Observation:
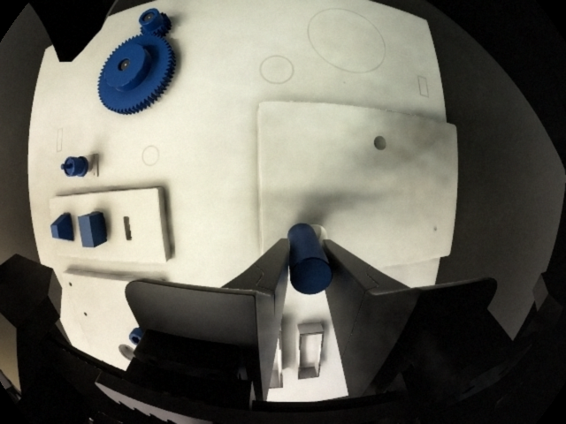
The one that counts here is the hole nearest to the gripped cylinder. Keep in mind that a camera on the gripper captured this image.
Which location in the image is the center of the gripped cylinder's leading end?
(301, 236)
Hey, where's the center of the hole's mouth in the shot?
(313, 238)
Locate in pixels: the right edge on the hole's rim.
(327, 237)
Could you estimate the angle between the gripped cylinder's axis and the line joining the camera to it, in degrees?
19
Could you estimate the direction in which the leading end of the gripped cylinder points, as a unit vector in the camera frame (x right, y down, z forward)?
[0.00, -0.21, 0.98]
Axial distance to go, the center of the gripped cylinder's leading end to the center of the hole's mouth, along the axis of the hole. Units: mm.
3.2 mm
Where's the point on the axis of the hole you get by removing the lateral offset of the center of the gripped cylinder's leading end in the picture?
(314, 239)
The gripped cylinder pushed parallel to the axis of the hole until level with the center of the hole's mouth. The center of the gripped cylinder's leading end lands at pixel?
(300, 235)
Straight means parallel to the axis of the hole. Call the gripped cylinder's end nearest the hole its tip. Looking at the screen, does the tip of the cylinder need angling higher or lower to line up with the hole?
Lower
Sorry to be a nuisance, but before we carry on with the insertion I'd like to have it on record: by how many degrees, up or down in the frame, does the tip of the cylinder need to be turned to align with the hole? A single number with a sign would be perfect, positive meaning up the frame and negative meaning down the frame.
-3°
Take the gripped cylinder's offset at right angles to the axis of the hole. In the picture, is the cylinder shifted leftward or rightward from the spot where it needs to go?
It's shifted leftward.
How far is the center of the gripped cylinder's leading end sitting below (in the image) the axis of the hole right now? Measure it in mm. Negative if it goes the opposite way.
-2.1
